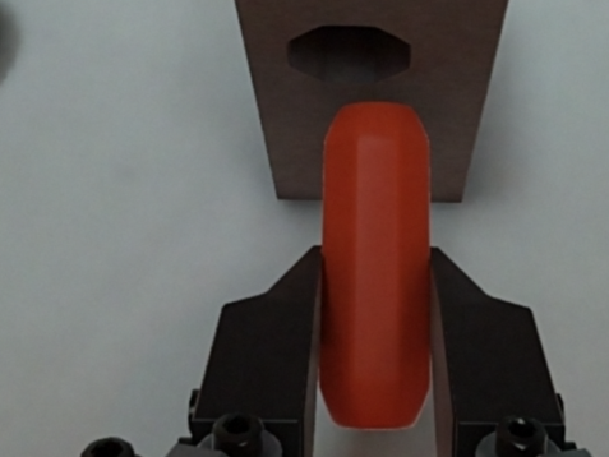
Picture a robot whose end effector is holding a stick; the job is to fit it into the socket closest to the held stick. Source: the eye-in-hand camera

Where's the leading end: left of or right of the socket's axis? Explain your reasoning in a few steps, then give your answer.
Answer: Leading end at [377, 108], socket at [349, 55]
Gap along the axis ≈ 7.1 mm
Pushed straight in, it lands at [377, 71]
Its miss has a component of 28.9 px right
Scale that way ≈ 5.76 px/mm
Offset = 28.9 / 5.76 = 5.0 mm
So: right

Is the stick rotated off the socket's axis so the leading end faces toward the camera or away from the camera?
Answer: toward

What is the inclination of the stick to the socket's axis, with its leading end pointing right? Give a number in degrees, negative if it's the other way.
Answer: -1

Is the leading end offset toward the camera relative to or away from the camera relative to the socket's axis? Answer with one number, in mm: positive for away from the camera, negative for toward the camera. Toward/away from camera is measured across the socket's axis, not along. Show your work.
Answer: Leading end at [377, 108], socket at [349, 55]
Gap along the axis ≈ 7.1 mm
Pushed straight in, it lands at [377, 71]
Its miss has a component of 15.4 px away from the camera
Scale that way ≈ 2.62 px/mm
Offset = 15.4 / 2.62 = 5.9 mm
So: 5.9
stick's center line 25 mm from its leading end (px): [375, 257]
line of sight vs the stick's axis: 78°
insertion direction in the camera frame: [0.02, -0.86, 0.51]
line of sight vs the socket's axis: 63°
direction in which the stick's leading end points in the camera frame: [0.01, -0.95, 0.32]
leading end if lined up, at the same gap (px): [347, 93]
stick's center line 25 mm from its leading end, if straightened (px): [374, 251]
